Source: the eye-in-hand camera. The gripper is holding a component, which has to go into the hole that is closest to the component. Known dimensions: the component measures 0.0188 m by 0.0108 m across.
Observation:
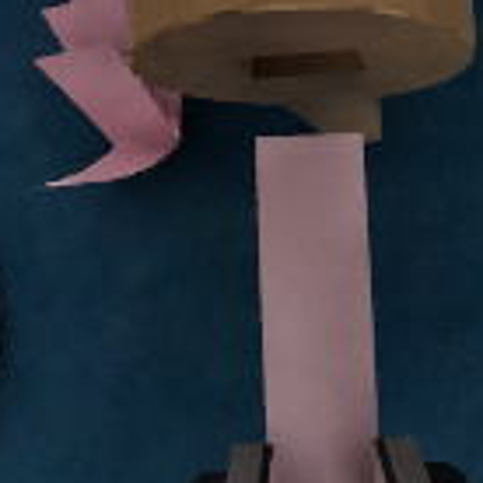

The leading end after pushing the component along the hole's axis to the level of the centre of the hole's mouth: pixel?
(307, 67)
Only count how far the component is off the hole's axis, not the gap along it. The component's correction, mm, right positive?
-1 mm
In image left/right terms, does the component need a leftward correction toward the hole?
Yes
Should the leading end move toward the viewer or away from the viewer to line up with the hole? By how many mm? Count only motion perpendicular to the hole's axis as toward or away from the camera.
Hard to tell from this view: somewhere between 10 mm toward and 1 mm away. I'd look again from closer, or from another side.
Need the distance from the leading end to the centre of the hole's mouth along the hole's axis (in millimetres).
14 mm
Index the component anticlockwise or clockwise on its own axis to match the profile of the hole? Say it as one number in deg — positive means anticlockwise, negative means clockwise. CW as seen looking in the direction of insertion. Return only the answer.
+9.7
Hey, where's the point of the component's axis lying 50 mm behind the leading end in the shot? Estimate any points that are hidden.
(321, 421)
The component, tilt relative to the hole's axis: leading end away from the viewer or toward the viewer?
away
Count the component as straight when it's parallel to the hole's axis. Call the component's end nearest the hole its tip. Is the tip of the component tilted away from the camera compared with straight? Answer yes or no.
yes
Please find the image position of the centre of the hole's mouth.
(302, 65)
